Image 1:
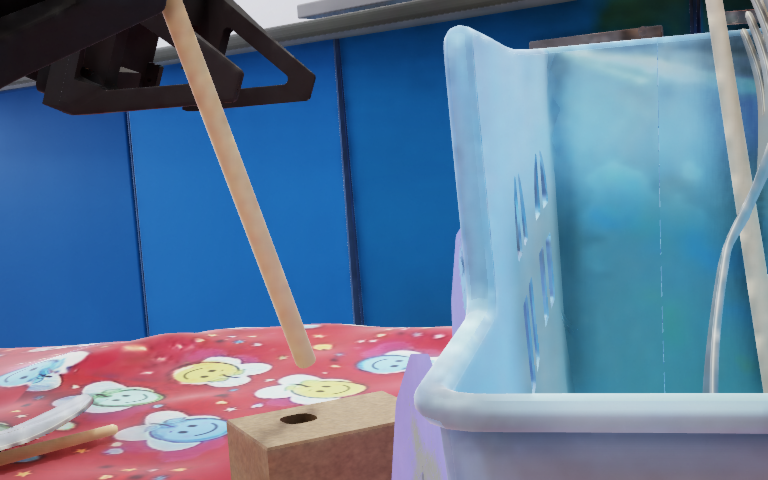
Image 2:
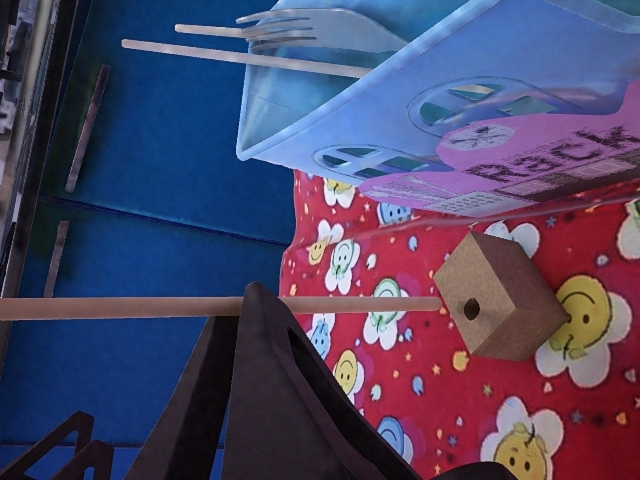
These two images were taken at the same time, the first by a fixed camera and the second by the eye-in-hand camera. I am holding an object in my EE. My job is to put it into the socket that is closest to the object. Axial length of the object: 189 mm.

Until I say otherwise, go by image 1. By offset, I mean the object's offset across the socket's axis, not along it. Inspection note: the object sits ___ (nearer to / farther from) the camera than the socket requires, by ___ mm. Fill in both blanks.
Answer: Farther from, 6.2 mm
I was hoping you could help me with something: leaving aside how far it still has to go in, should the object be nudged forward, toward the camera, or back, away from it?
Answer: forward
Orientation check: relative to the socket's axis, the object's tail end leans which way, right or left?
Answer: Left
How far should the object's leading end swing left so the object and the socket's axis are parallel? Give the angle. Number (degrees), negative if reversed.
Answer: 14
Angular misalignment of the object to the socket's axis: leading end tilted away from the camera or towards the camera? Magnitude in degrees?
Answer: 18° away
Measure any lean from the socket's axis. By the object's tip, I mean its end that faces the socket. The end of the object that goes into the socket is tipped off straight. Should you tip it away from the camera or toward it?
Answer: toward
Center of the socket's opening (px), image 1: (298, 418)
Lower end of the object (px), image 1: (306, 363)
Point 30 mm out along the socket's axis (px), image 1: (288, 290)
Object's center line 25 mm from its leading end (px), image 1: (272, 272)
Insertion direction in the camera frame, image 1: [0.07, 0.99, 0.10]
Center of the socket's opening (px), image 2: (471, 309)
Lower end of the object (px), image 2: (437, 303)
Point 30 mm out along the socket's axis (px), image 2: (409, 298)
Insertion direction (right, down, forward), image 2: [0.88, 0.18, 0.45]
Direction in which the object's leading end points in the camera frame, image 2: [0.65, 0.08, 0.75]
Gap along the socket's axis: 11.4 mm
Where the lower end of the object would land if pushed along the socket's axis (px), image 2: (459, 307)
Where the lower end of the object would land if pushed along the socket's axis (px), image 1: (310, 410)
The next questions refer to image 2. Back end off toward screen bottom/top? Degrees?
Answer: Toward screen bottom, 5°
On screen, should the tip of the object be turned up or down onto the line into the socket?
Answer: down
